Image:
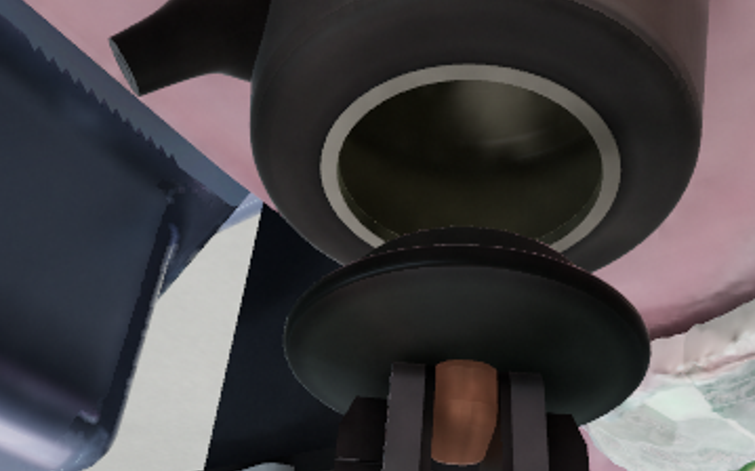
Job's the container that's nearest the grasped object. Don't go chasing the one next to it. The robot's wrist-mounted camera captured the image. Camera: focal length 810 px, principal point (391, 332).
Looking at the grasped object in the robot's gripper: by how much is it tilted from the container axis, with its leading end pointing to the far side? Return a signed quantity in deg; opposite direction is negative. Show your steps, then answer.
Leading end at (465, 302)
20 mm back along its center line: (461, 405)
If it were straight, that would be at (460, 404)
The difference has a component of 0.0 px to the far side
At about 2.82 px/mm, that's 0.0 / 2.82 = 0.0 mm
Its back end leans asin(0.0 / 20) = 0° that way
Answer: 0

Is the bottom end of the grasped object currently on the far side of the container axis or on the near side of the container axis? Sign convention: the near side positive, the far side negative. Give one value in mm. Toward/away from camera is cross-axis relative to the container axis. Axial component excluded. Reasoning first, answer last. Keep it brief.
Leading end at (465, 302), container at (467, 184)
Gap along the axis ≈ 29.9 mm
Pushed straight in, it lands at (471, 175)
Its miss has a component of 9.7 px to the near side
Scale that way ≈ 3.54 px/mm
Offset = 9.7 / 3.54 = 2.7 mm
Answer: +2.7

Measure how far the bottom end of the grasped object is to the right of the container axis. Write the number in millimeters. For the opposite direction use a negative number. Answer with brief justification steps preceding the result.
Leading end at (465, 302), container at (467, 184)
Gap along the axis ≈ 29.9 mm
Pushed straight in, it lands at (471, 175)
Its miss has a component of 3.1 px right
Scale that way ≈ 5.14 px/mm
Offset = 3.1 / 5.14 = 0.6 mm
Answer: +0.6
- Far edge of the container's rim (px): (463, 264)
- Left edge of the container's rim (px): (336, 180)
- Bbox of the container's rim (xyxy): [337, 80, 602, 264]
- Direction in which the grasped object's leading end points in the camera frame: [0.08, -0.85, 0.53]
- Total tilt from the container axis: 0°
